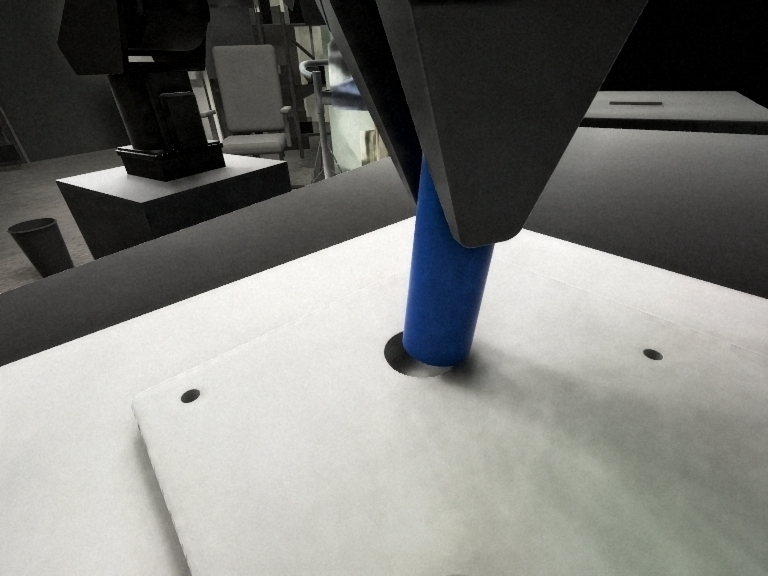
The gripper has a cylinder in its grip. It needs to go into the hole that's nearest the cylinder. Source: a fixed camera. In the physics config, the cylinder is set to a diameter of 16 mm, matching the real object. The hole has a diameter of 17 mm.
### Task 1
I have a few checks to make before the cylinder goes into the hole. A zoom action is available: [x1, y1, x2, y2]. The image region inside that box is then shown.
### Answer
[340, 210, 540, 410]
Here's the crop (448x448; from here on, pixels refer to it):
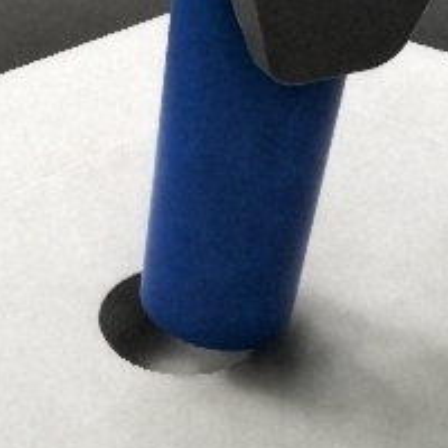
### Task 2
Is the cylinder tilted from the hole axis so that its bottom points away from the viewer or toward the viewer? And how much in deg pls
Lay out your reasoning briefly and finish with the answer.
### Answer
If it were straight, the cylinder would be seen about 50° from end-on
It's seen about 52° from end-on
Its top leans 52 - 50 = 2° away from the viewer, so its bottom points toward the viewer
Final answer: 2 degrees toward
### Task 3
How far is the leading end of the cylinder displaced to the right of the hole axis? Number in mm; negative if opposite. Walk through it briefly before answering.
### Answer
Bottom at (214, 302), hole at (180, 315)
Gap along the axis ≈ 1.1 mm
Pushed straight in, it lands at (214, 310)
Its miss has a component of 33.8 px to the right
Scale that way ≈ 9.45 px/mm
Offset = 33.8 / 9.45 = 3.6 mm
Final answer: 3.6
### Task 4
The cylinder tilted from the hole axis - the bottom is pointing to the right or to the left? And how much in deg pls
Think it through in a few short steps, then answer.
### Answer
Bottom at (214, 302)
20 mm back along its center line: (242, 136)
If it were straight, that would be at (223, 137)
The difference has a component of 19.4 px to the right
At about 10.78 px/mm, that's 19.4 / 10.78 = 1.8 mm
Its top leans asin(1.8 / 20) = 5° that way, so its bottom points to the left
Final answer: 5 degrees left
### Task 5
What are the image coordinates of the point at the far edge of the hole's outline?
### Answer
(183, 265)
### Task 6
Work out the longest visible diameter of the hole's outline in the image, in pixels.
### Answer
163
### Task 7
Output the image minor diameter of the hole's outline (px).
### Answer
107
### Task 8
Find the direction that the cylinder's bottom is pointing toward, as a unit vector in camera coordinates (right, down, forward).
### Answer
[-0.06, 0.86, 0.50]
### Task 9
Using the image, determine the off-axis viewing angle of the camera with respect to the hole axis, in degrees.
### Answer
49
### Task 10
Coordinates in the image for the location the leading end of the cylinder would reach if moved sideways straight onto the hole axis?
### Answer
(180, 307)
